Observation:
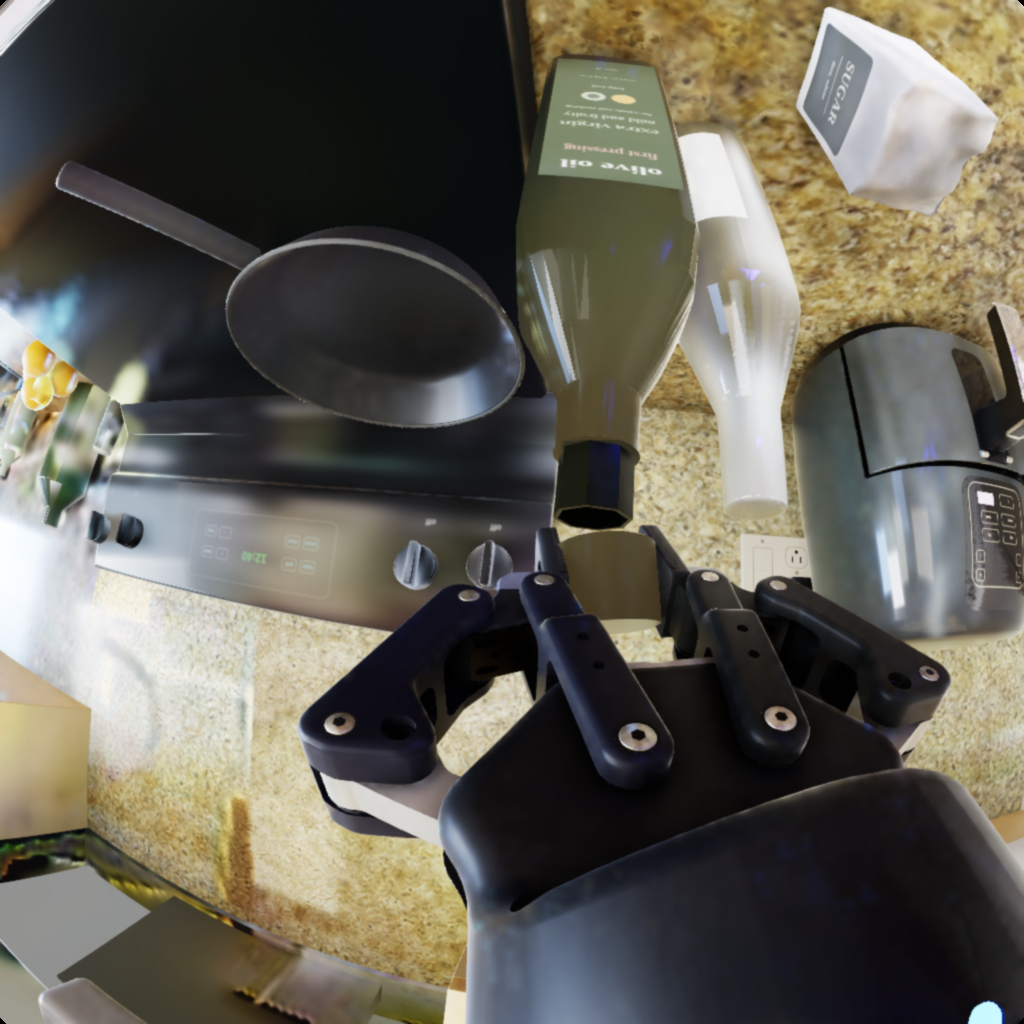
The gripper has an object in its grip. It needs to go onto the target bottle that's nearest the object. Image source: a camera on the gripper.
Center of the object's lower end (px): [604, 547]
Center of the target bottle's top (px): [592, 518]
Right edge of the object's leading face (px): [654, 544]
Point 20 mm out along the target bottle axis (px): [587, 578]
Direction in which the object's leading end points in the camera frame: [-0.01, -0.93, 0.37]
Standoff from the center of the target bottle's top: 10.7 mm
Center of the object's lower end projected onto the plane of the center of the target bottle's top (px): [606, 514]
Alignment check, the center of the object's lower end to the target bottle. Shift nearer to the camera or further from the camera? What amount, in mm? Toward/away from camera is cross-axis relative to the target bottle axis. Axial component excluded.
Further, 5.3 mm
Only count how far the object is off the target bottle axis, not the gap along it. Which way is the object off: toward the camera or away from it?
Toward the camera, 5.3 mm.
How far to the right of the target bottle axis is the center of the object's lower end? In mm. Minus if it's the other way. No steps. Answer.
4.6
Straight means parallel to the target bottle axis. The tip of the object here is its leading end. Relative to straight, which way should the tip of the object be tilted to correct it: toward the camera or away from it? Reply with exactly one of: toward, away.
toward
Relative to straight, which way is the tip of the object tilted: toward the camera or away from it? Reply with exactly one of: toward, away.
away
